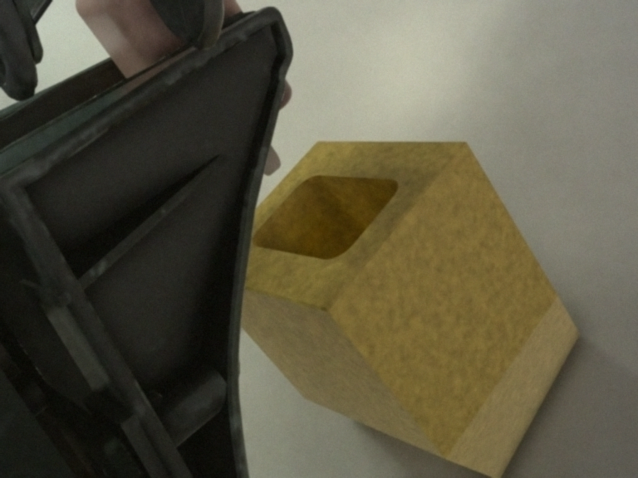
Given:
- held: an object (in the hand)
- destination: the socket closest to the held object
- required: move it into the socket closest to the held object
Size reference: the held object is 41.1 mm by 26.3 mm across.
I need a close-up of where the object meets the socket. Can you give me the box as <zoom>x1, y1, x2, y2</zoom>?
<zoom>120, 0, 510, 390</zoom>
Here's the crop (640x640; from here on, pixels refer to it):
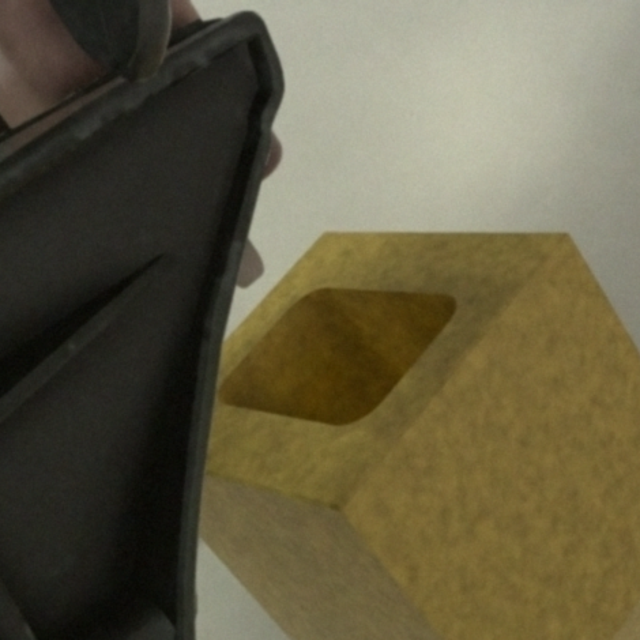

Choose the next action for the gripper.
Tilt the object's tail end 2° to the left, pivoting on its leading end. Twist it 11° anticlockwise, as seen from its tail end. Move the object 5 mm to the right and 3 mm toward the viewer. Then slide it straight in.

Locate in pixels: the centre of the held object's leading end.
(238, 275)

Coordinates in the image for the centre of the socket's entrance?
(331, 351)

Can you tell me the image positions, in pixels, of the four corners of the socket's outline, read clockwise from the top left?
(308, 286), (470, 295), (358, 430), (205, 400)

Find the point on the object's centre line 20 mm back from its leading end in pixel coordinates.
(169, 176)

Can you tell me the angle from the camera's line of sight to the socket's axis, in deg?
63

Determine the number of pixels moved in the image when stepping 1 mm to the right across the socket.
5.9

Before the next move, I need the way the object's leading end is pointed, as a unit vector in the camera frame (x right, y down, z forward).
[0.51, 0.74, 0.45]

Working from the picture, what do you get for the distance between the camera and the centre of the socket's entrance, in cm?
23.2 cm

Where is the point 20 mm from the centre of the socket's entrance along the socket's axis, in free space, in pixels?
(265, 262)

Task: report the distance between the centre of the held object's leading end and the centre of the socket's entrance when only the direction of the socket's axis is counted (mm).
20

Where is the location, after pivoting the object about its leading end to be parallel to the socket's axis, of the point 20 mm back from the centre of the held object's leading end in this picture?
(166, 180)

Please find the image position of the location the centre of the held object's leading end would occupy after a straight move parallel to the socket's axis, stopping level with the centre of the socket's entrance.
(303, 361)
